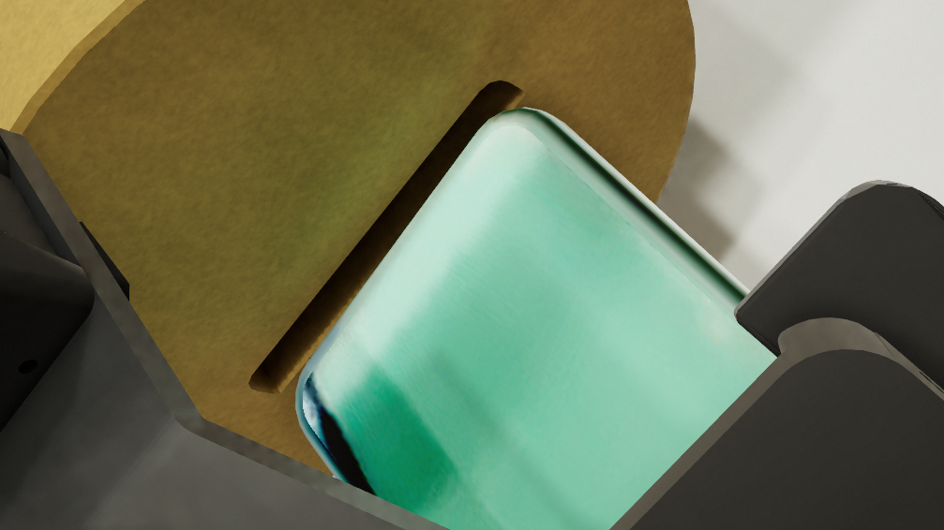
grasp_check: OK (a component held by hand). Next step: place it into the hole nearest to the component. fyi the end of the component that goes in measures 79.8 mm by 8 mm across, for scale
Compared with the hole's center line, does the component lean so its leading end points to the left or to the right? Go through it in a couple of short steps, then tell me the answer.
Leading end at (395, 251)
50 mm back along its center line: (561, 438)
If it were straight, that would be at (535, 446)
The difference has a component of 25.9 px to the right
At about 5.93 px/mm, that's 25.9 / 5.93 = 4.4 mm
Its tail end leans asin(4.4 / 50) = 5° that way, so its leading end points to the left
=> left

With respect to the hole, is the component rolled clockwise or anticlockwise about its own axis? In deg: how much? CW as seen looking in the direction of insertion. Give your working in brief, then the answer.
Across its leading end, its midline runs from (300, 380) to (499, 110)
Matched to the hole, that would run from (297, 379) to (501, 111)
So it's rolled about 1° anticlockwise
=> 1 degree anticlockwise

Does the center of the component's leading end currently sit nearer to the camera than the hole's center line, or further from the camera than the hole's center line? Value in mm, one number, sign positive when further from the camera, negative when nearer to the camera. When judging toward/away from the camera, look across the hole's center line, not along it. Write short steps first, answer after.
Leading end at (395, 251), hole at (378, 246)
Gap along the axis ≈ 4.7 mm
Pushed straight in, it lands at (383, 235)
Its miss has a component of 5.4 px nearer to the camera
Scale that way ≈ 3.13 px/mm
Offset = 5.4 / 3.13 = 1.7 mm
=> -1.7

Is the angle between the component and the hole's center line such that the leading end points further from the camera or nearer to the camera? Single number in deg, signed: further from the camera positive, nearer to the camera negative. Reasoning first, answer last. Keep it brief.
If it were straight, the component would be seen about 53° from end-on
It's seen about 58° from end-on
Its tail end leans 58 - 53 = 5° further from the camera, so its leading end points nearer to the camera
=> -5

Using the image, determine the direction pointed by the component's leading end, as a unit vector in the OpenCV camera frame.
[-0.60, -0.64, 0.48]

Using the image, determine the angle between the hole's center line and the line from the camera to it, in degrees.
52

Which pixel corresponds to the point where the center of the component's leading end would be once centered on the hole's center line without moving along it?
(389, 262)

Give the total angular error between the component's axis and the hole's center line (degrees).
7
